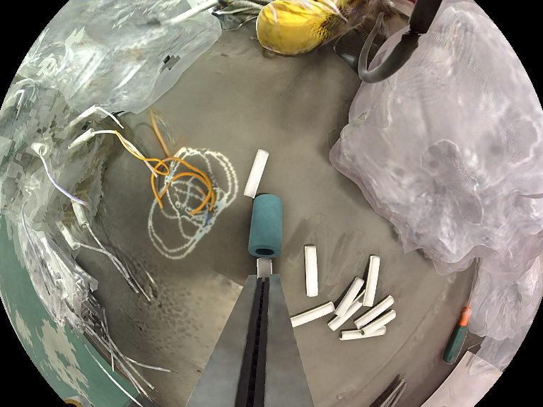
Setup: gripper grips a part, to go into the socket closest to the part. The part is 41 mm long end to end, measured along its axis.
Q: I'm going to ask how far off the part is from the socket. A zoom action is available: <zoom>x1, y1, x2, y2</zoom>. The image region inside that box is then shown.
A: <zoom>220, 230, 320, 330</zoom>
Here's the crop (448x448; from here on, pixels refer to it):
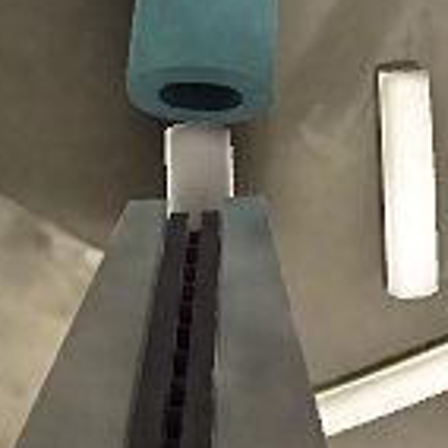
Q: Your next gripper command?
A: Swing the part's tail end 6 degrees left and 6 degrees to the near side, pivoting on its leading end. Move the part 2 mm to the near side. Then slide it straight in.
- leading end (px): [197, 128]
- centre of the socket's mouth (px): [200, 97]
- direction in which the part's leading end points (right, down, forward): [-0.05, -0.85, 0.52]
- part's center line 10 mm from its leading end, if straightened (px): [192, 206]
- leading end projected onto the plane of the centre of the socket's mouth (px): [199, 102]
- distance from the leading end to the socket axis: 2 mm
